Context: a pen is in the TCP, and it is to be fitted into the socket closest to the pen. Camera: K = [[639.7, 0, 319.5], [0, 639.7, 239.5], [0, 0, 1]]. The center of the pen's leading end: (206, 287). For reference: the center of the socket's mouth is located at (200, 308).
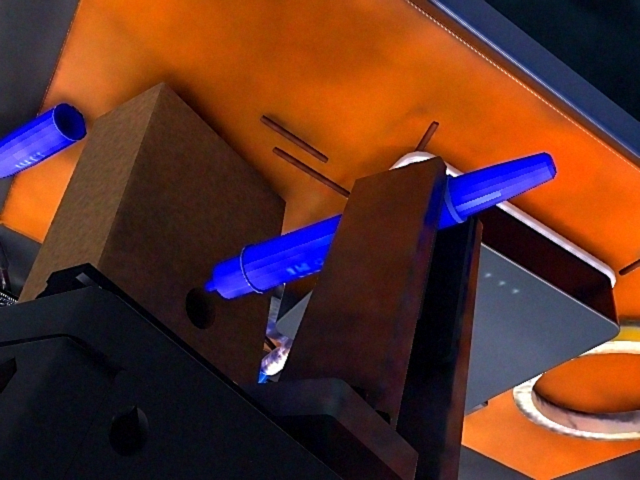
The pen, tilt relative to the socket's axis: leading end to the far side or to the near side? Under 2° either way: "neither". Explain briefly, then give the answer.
Leading end at (206, 287)
50 mm back along its center line: (339, 240)
If it were straight, that would be at (339, 245)
The difference has a component of 1.4 px to the far side
At about 1.65 px/mm, that's 1.4 / 1.65 = 0.8 mm
Its back end leans asin(0.8 / 50) = 1° that way, so its leading end points to the near side
Answer: neither
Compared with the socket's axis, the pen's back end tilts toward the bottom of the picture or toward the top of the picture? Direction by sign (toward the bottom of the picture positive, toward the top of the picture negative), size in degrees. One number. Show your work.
Leading end at (206, 287)
50 mm back along its center line: (339, 240)
If it were straight, that would be at (339, 245)
The difference has a component of 4.1 px toward the top of the picture
At about 3.57 px/mm, that's 4.1 / 3.57 = 1.1 mm
Its back end leans asin(1.1 / 50) = 1° that way, so its leading end points toward the bottom of the picture
Answer: -1
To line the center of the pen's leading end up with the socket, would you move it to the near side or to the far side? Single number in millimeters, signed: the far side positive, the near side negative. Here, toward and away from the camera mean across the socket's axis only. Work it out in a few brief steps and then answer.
Leading end at (206, 287), socket at (200, 308)
Gap along the axis ≈ 7.4 mm
Pushed straight in, it lands at (189, 293)
Its miss has a component of 6.9 px to the near side
Scale that way ≈ 2.07 px/mm
Offset = 6.9 / 2.07 = 3.3 mm
Answer: 3.3
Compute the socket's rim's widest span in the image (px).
43
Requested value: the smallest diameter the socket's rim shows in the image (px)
29
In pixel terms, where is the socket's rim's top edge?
(194, 287)
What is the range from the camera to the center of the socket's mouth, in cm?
21.4 cm
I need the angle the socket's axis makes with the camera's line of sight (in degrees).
49
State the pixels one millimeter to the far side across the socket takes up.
2.0
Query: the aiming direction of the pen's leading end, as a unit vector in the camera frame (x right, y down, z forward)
[-0.83, 0.30, 0.47]
